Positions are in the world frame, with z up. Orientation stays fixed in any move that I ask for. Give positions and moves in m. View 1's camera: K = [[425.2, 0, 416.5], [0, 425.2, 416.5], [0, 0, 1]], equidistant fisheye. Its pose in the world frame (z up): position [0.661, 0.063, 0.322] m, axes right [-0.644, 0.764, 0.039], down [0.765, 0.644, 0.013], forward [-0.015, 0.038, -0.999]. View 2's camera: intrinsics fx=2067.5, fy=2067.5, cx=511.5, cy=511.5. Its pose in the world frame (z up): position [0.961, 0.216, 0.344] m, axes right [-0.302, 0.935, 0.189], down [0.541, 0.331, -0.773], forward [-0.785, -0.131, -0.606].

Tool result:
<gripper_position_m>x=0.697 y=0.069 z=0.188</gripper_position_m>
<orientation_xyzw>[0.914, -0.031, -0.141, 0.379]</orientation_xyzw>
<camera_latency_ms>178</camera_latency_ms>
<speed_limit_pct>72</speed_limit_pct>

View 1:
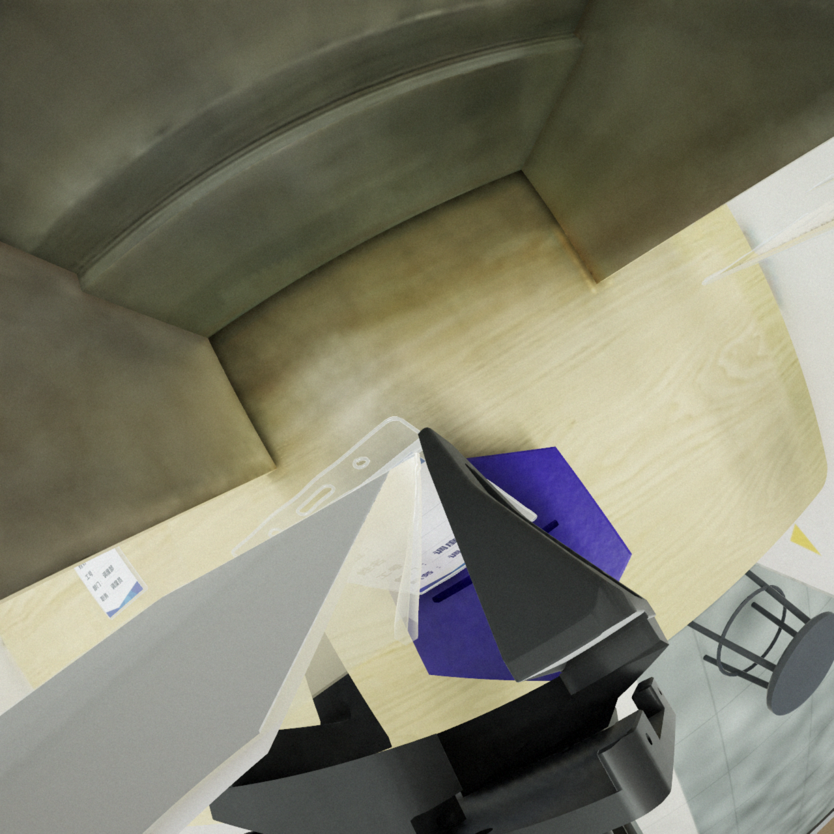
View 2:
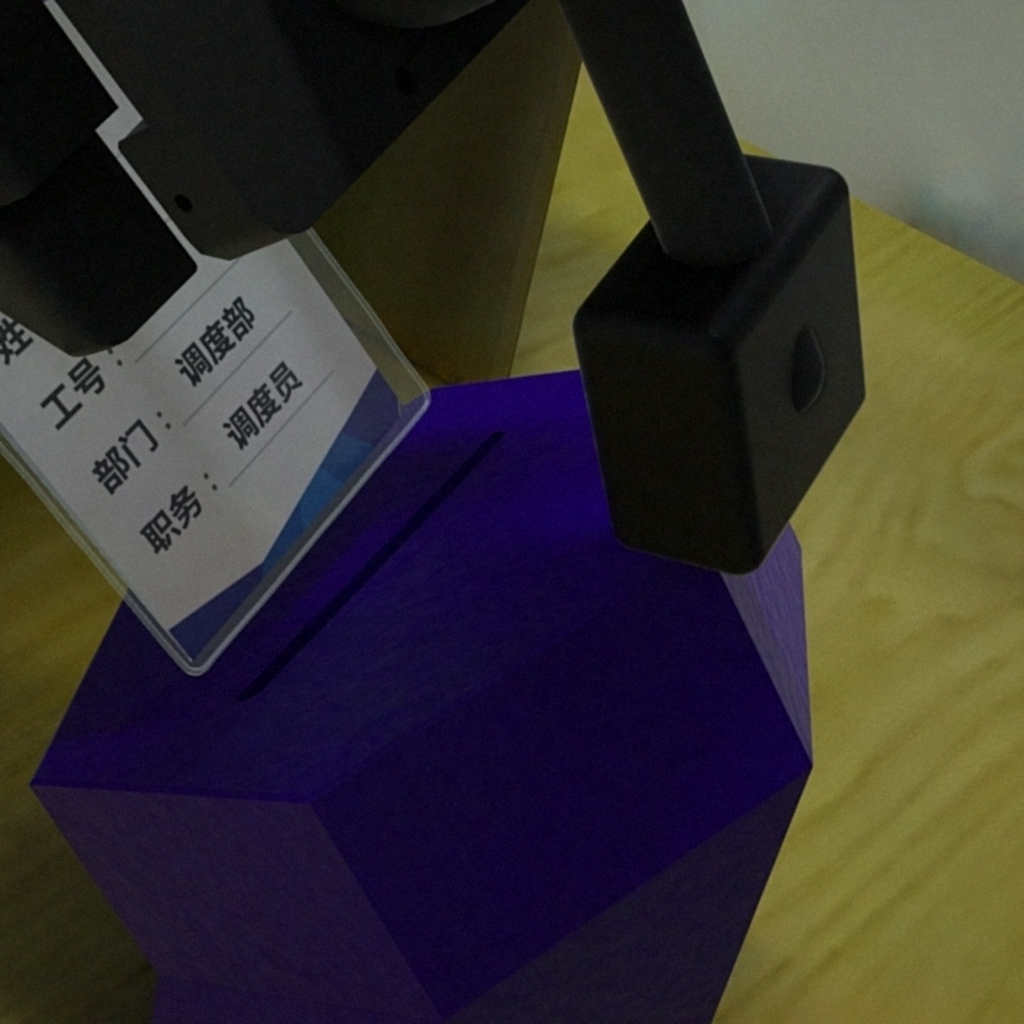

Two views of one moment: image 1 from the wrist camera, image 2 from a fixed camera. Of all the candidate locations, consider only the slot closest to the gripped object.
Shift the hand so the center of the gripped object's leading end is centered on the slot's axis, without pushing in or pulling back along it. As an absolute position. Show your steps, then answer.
Now at x=0.697 y=0.069 z=0.188
Move by x=-0.003 y=0.005 z=0.004
x: 0.697 - 0.003 = 0.694
y: 0.069 + 0.005 = 0.074
z: 0.188 + 0.004 = 0.192
So: x=0.694 y=0.074 z=0.192

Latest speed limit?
72%
